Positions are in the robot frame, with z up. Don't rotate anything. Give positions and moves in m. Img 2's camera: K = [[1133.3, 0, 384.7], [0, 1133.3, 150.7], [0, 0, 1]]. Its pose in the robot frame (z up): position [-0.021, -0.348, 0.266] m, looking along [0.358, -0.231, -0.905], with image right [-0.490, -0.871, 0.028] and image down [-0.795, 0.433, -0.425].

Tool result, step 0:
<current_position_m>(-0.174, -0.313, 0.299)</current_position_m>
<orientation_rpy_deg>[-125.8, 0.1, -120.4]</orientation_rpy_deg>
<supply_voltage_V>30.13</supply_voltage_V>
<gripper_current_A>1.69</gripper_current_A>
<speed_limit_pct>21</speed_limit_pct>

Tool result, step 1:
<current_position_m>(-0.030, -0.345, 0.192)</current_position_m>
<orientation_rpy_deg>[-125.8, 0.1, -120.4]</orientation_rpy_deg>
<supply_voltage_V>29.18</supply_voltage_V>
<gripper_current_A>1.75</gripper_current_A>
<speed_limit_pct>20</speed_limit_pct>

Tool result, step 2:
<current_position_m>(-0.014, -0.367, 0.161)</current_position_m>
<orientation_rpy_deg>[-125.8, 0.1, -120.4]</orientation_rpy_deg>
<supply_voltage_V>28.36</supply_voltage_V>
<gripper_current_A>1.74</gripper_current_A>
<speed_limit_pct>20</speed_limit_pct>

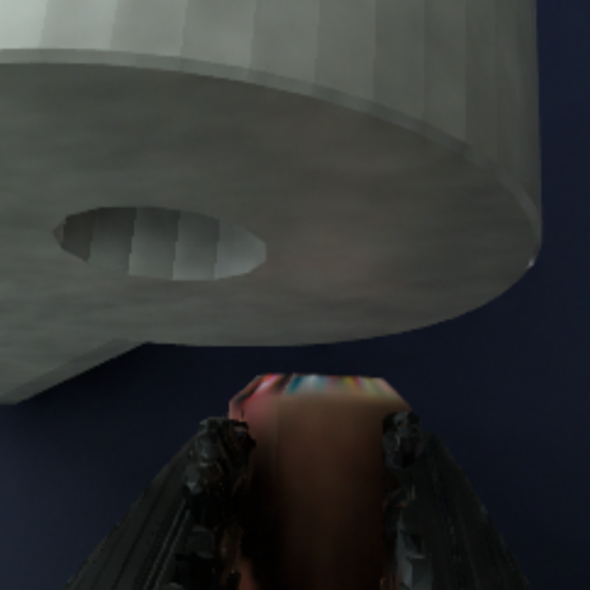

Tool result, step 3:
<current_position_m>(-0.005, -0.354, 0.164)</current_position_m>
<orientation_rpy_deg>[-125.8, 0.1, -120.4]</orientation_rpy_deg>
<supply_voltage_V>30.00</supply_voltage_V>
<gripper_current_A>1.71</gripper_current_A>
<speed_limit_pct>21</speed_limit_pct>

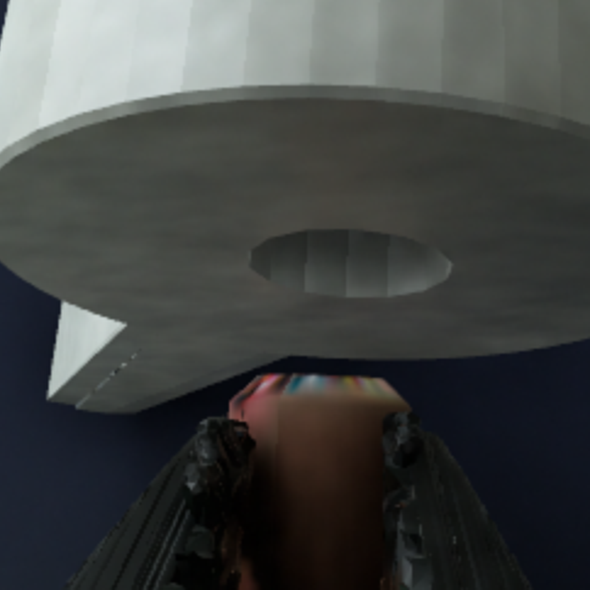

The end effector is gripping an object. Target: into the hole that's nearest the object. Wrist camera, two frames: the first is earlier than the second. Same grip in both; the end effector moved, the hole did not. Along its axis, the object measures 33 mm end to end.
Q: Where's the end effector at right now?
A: (-0.005, -0.354, 0.164)
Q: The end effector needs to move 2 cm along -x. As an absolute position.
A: (-0.025, -0.354, 0.164)
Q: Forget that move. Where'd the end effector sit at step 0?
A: (-0.174, -0.313, 0.299)
